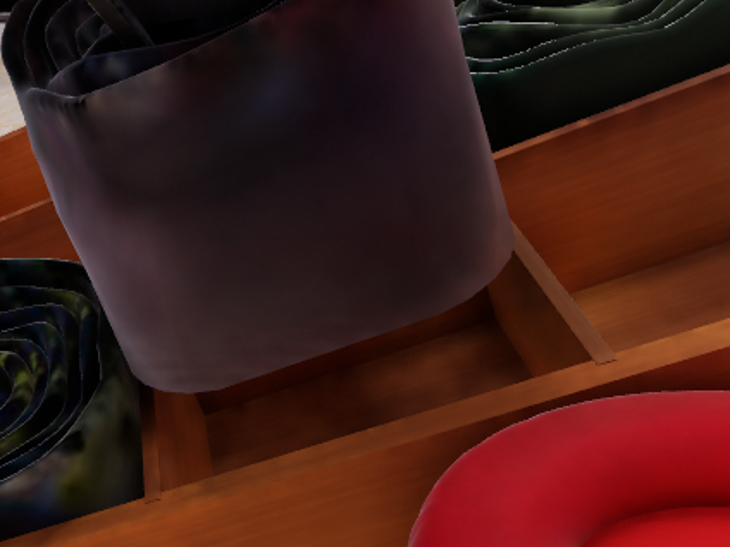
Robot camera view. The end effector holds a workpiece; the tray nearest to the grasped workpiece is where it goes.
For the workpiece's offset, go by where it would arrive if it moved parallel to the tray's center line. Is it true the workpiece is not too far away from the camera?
No
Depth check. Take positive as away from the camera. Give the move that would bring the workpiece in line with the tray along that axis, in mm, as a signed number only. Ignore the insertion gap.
-8
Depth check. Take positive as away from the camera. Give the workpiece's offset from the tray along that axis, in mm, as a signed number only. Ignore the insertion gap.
+8
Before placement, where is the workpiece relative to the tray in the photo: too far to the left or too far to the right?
It's too far to the left.
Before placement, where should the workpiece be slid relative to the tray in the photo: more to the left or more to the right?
It should be slid more to the right.
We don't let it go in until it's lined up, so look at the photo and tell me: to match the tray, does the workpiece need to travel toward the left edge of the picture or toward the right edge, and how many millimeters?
Toward the right edge, 1 mm
